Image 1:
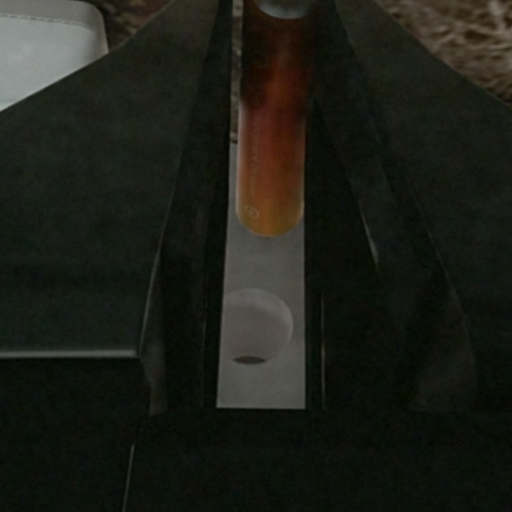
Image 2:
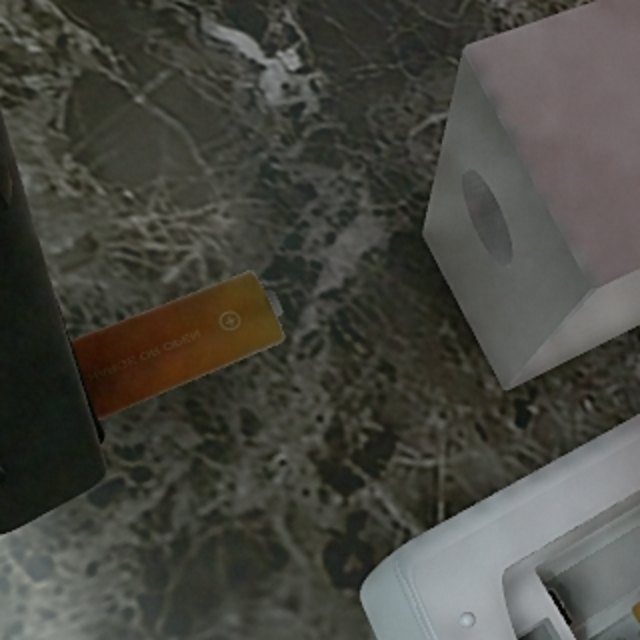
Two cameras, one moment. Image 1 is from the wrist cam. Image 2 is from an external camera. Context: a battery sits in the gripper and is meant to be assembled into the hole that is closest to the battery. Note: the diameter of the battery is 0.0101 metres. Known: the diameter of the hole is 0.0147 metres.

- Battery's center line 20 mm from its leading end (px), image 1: [275, 128]

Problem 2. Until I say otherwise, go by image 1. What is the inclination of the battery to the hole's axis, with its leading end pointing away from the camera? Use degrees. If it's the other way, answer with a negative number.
0
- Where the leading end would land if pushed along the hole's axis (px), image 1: [262, 313]
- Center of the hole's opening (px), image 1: [250, 325]
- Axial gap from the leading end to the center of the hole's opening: 3.0 cm
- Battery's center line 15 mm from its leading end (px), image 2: [163, 348]
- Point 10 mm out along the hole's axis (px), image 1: [252, 295]

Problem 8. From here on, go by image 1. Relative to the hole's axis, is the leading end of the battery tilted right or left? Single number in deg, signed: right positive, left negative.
-1
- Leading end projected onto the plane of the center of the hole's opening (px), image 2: [479, 217]
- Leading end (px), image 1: [269, 214]
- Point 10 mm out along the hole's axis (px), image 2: [421, 245]
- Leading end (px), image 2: [278, 301]
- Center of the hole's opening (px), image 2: [486, 218]

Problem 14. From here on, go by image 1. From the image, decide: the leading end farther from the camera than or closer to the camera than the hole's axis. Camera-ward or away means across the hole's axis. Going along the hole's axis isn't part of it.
Farther
